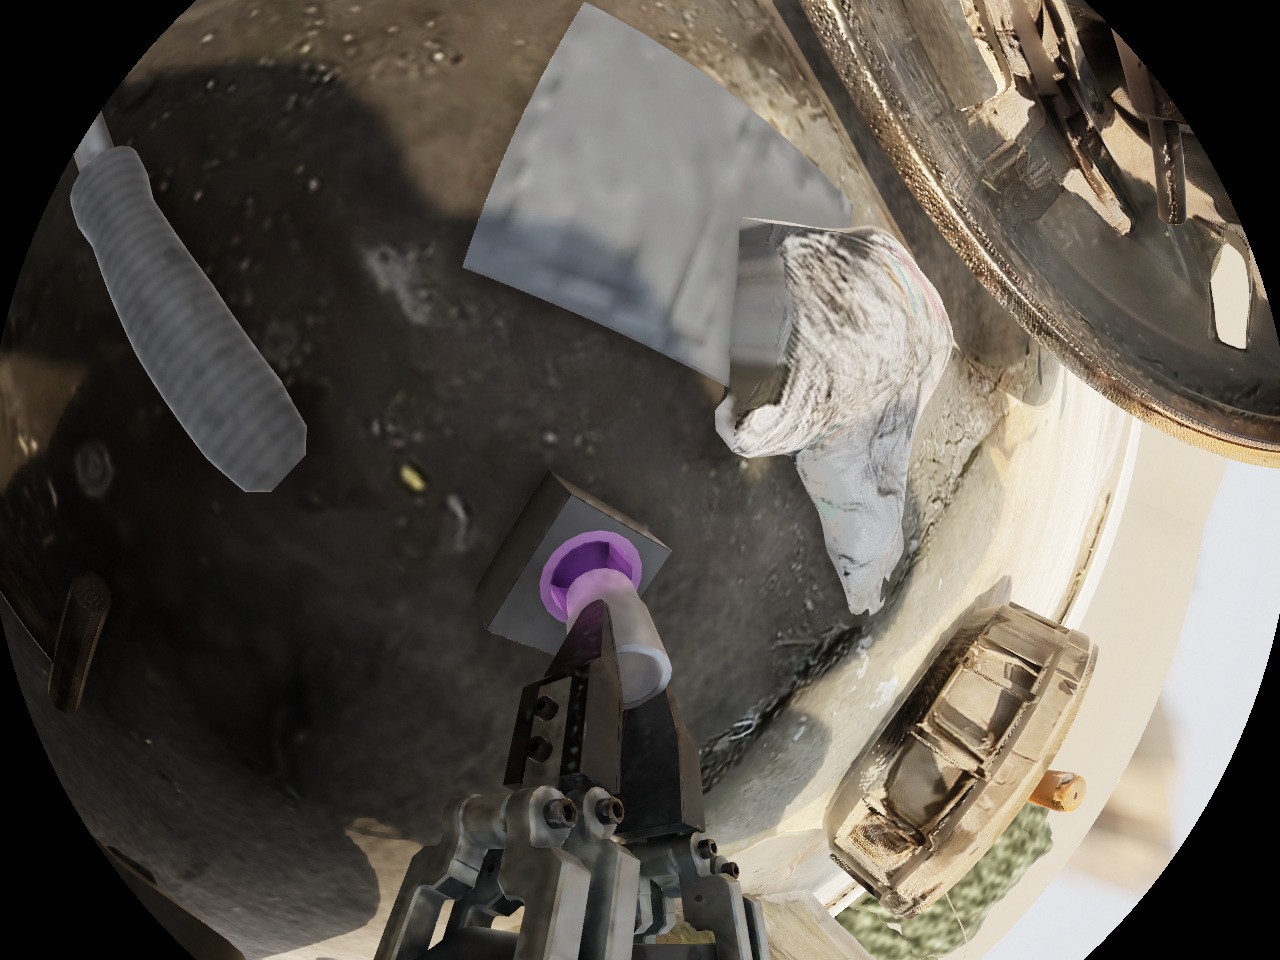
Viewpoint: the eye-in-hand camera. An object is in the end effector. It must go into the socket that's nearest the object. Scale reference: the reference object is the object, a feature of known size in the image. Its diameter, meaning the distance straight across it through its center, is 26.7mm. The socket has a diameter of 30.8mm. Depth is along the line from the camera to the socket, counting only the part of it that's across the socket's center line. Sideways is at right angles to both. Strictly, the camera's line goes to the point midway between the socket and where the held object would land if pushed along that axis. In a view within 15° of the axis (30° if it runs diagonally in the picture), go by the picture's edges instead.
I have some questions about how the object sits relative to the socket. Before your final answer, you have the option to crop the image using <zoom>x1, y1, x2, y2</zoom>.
<zoom>500, 510, 720, 730</zoom>
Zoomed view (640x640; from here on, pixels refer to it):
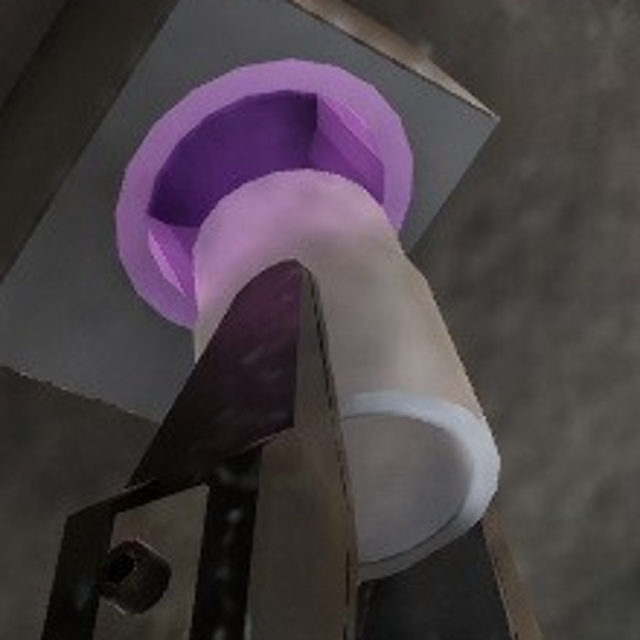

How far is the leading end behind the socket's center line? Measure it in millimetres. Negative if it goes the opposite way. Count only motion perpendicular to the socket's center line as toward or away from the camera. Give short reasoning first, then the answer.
Leading end at (293, 254), socket at (269, 206)
Gap along the axis ≈ 6.9 mm
Pushed straight in, it lands at (272, 226)
Its miss has a component of 18.5 px away from the viewer
Scale that way ≈ 6.61 px/mm
Offset = 18.5 / 6.61 = 2.8 mm
Final answer: +2.8

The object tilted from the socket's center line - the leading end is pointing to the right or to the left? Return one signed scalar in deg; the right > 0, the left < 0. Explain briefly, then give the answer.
Leading end at (293, 254)
30 mm back along its center line: (342, 424)
If it were straight, that would be at (400, 398)
The difference has a component of 62.3 px to the left
At about 9.85 px/mm, that's 62.3 / 9.85 = 6.3 mm
Its back end leans asin(6.3 / 30) = 12° that way, so its leading end points to the right
Final answer: +12

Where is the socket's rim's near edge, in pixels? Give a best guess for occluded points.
(205, 116)

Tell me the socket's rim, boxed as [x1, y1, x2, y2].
[147, 91, 384, 312]

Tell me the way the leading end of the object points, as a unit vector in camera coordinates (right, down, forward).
[-0.24, -0.36, 0.90]

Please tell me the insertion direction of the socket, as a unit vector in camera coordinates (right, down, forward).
[-0.43, -0.28, 0.86]

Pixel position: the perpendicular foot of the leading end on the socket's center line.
(289, 233)
